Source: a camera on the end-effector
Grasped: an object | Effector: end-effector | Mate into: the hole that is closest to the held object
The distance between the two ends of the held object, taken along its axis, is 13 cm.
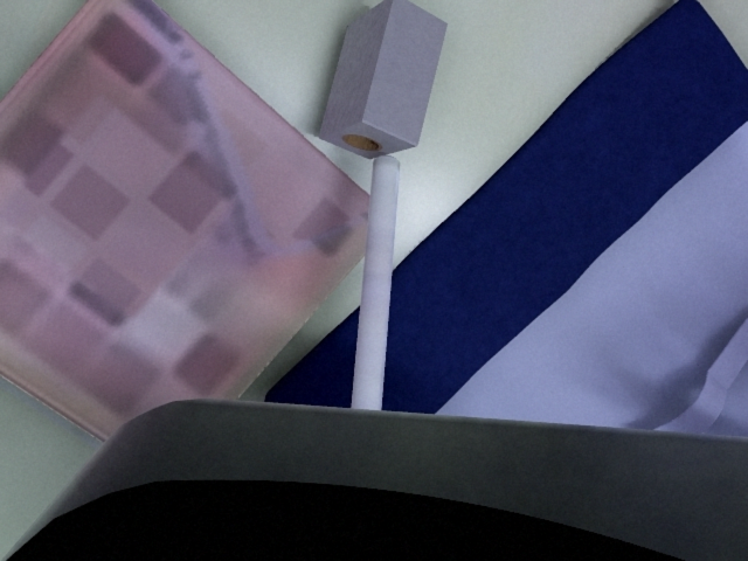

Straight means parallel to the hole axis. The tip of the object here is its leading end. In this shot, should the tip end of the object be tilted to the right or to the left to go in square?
It should be tilted to the right.

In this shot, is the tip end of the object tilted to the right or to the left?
It's tilted to the left.

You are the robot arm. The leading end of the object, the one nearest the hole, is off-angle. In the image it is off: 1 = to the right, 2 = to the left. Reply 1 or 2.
2

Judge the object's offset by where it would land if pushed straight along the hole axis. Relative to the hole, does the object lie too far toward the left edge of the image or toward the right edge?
It lies too far toward the right edge.

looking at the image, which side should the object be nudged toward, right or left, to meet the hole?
left

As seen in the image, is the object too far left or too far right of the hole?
Too far right

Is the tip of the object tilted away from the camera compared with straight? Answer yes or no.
yes
